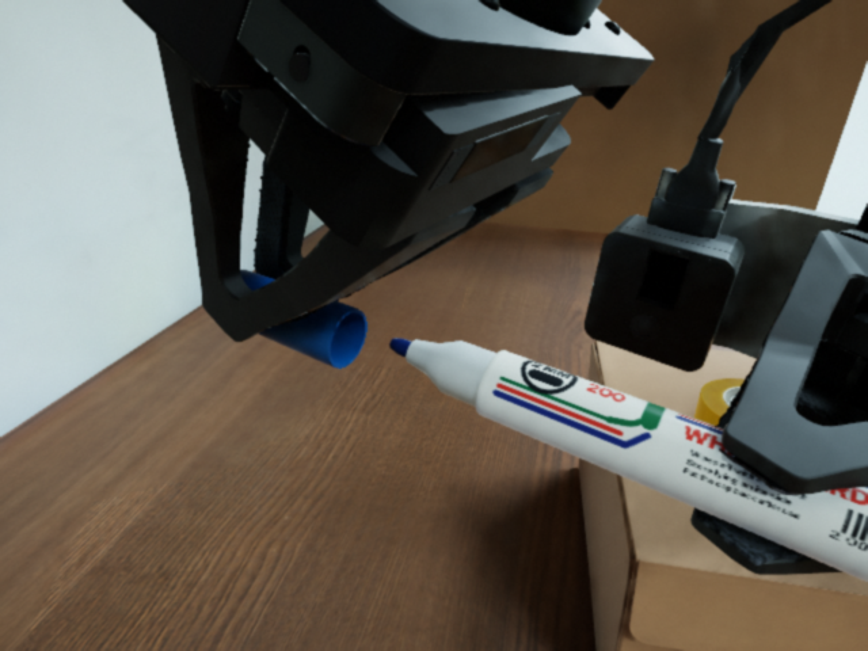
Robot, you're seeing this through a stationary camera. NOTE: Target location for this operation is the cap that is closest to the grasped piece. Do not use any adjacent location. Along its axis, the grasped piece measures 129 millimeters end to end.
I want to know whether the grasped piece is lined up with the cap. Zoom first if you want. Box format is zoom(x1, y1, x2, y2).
zoom(290, 210, 540, 460)
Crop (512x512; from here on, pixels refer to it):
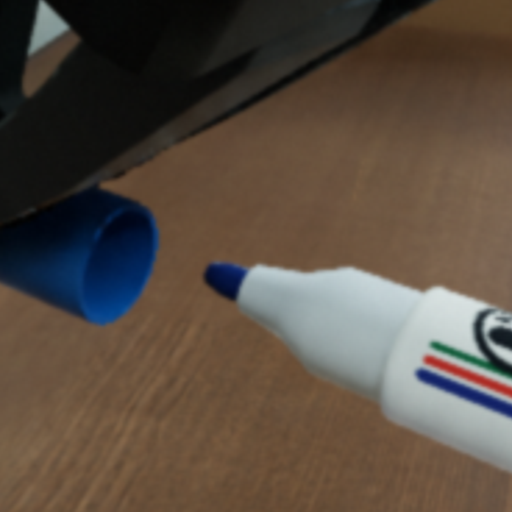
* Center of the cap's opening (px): [119, 264]
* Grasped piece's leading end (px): [205, 270]
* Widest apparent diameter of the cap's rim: 114 px
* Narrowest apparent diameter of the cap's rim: 61 px
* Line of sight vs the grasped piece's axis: 62°
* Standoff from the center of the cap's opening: 9.1 mm
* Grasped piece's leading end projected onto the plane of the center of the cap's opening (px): [143, 247]
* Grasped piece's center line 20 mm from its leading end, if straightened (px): [353, 327]
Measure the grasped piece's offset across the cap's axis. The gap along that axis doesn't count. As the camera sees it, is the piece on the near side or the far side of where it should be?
the far side
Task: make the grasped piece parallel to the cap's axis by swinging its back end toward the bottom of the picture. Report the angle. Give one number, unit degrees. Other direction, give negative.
0
